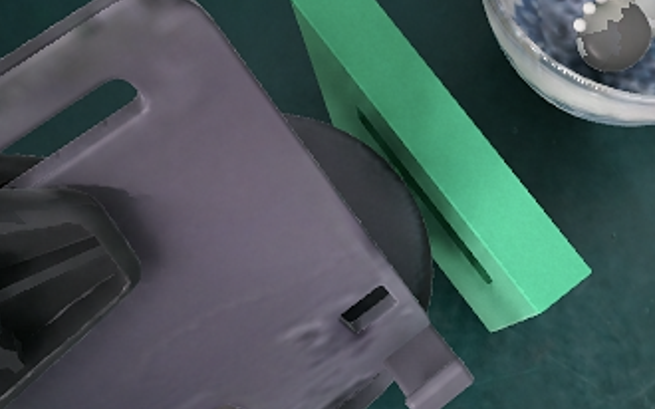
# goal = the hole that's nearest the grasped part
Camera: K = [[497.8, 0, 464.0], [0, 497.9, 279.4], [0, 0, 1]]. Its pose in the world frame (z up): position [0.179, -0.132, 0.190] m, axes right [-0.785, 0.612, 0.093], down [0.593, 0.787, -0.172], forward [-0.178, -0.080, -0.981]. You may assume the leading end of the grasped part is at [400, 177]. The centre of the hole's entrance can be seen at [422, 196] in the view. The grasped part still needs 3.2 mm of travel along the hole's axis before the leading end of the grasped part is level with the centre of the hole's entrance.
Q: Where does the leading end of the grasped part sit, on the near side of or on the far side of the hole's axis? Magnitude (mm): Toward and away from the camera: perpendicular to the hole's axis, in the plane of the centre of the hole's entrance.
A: Can't tell exactly from this view: probably between 9.0 mm to the near side and 3.0 mm to the far side. I'd look again from closer, or from another side.
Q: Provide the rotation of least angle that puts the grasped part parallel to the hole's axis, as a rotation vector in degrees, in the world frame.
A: [0, -4, 0]
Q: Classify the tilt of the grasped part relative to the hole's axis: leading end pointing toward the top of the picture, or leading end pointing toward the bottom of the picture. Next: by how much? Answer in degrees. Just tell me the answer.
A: up, 1.6°
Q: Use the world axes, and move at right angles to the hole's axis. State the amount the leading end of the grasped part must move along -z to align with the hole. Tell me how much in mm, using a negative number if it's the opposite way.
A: 6.5
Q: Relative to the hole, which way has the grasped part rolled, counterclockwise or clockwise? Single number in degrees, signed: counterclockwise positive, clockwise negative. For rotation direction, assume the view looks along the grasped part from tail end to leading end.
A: -1.2
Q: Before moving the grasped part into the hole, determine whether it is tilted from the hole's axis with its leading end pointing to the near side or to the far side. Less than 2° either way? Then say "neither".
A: near side
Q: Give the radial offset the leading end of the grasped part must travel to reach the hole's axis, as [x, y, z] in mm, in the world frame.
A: [0.0, 5.9, -6.5]
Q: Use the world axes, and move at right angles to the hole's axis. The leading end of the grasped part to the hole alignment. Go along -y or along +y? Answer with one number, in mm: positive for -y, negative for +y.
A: -5.9
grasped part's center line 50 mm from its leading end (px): [245, 291]
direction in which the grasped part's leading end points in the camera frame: [0.78, -0.61, 0.11]
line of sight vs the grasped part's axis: 82.4°
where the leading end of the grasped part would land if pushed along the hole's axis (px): [409, 171]
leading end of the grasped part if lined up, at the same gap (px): [413, 202]
